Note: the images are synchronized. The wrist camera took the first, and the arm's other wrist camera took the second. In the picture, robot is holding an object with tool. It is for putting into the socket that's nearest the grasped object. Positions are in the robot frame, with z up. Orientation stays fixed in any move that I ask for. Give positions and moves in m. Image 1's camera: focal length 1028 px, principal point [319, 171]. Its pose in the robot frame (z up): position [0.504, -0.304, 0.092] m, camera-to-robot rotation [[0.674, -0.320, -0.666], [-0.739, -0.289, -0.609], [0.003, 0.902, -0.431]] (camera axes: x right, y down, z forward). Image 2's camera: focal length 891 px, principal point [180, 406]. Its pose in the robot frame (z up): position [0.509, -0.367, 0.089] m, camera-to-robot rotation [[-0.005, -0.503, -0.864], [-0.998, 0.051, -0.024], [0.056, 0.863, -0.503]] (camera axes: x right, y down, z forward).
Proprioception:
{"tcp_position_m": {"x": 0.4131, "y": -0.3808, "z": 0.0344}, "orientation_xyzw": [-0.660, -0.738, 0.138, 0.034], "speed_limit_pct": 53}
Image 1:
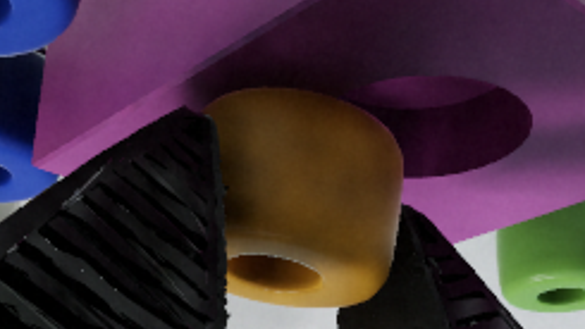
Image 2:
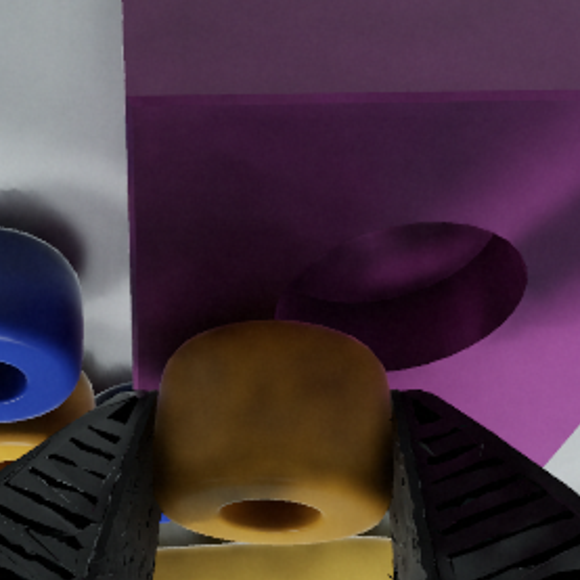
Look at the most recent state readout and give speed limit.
53%
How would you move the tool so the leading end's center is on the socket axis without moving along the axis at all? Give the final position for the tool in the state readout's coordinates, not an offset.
{"x": 0.4214, "y": -0.3950, "z": 0.0344}
